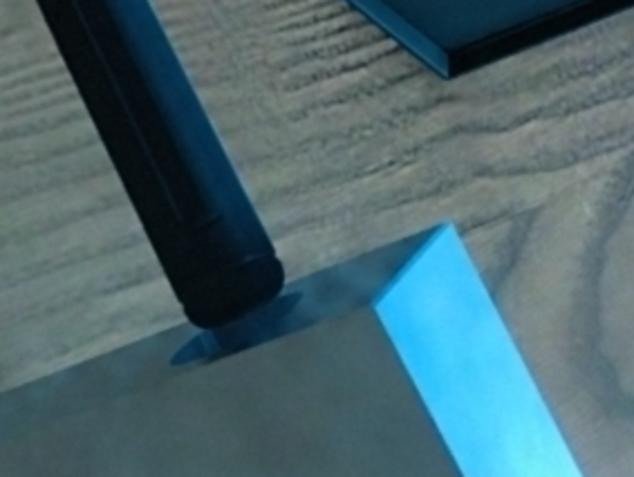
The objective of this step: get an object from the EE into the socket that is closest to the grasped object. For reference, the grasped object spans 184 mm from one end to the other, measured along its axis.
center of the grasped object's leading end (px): (246, 315)
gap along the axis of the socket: 2.1 mm
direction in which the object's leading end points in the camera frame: [0.43, 0.89, -0.13]
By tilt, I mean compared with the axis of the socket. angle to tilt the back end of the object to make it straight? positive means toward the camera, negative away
+21°
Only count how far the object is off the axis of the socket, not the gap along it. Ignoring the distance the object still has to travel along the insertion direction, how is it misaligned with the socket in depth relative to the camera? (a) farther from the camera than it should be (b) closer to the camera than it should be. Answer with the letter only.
b
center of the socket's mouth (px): (235, 328)
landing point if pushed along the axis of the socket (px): (253, 328)
